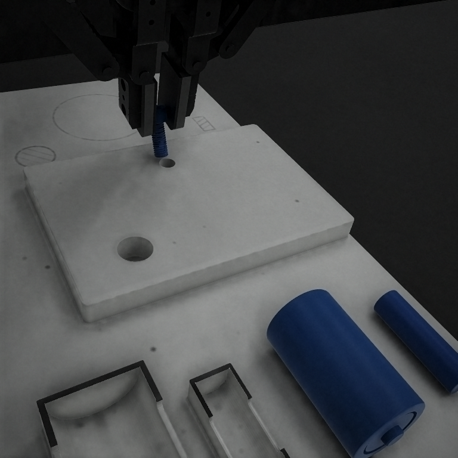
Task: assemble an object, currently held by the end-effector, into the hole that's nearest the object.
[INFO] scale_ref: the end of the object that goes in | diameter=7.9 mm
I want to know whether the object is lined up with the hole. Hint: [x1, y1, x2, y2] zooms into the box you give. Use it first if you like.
[110, 100, 210, 200]
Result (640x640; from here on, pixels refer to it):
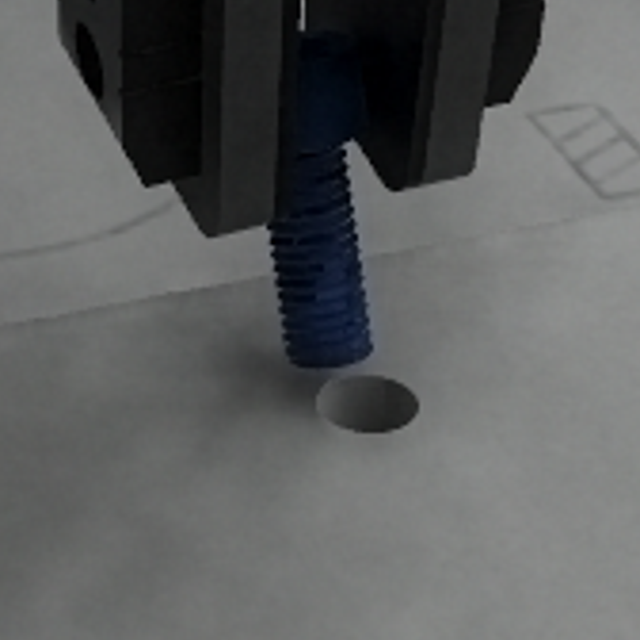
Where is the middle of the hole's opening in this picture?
[367, 402]
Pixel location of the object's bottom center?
[330, 354]
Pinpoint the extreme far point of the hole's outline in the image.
[369, 374]
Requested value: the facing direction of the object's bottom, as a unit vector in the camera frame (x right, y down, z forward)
[0.08, 0.89, 0.45]
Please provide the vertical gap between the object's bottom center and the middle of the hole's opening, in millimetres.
3 mm
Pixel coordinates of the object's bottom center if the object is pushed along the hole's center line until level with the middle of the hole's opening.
[328, 387]
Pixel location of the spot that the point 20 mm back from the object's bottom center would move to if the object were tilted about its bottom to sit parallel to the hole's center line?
[338, 159]
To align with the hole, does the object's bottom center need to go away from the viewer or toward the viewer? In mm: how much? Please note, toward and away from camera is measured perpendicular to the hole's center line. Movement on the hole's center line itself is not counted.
Toward, 2 mm
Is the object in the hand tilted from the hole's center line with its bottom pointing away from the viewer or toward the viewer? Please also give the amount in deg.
Toward, 16°
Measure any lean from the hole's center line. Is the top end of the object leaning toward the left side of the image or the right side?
Left side
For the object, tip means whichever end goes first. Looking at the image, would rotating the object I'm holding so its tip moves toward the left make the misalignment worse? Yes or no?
No
